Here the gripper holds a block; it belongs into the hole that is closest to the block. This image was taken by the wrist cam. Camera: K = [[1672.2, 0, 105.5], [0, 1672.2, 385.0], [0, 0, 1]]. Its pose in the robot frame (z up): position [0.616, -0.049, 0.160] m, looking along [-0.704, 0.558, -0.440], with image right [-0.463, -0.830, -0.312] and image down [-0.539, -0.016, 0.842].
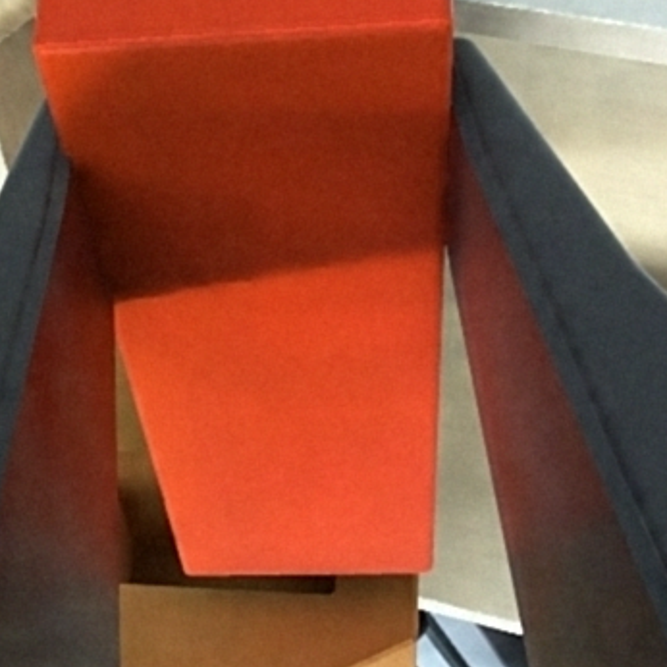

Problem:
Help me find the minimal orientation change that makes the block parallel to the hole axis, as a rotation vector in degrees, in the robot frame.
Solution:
[0, 1, 0]
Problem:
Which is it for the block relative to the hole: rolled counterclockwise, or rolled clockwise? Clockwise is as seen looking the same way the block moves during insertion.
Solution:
Counterclockwise
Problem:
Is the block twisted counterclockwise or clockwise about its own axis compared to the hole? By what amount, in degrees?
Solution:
4° counterclockwise
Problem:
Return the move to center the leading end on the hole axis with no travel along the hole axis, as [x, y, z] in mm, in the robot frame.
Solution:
[3.8, 10.6, 1.0]
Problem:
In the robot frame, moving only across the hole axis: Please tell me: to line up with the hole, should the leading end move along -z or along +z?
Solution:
+z
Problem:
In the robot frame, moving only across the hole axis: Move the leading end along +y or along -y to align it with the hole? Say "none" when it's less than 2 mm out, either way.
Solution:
+y
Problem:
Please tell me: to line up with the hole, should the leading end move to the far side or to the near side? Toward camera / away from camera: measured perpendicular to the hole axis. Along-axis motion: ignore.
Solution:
Far side
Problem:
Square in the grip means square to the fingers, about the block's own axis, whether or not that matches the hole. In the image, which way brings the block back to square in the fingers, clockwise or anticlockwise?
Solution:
anticlockwise
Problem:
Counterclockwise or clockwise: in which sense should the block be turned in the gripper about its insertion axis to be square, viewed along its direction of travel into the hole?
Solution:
Counterclockwise
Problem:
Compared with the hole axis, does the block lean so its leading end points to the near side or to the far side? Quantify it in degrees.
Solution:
1° to the far side
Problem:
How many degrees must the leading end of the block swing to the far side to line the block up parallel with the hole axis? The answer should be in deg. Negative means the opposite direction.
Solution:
-1
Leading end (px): [306, 511]
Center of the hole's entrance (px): [214, 520]
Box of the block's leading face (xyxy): [184, 446, 433, 577]
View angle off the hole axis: 26°
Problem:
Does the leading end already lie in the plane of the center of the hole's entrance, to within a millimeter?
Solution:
No
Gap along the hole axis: 6.0 mm
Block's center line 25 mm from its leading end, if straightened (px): [294, 403]
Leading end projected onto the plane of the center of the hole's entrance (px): [309, 534]
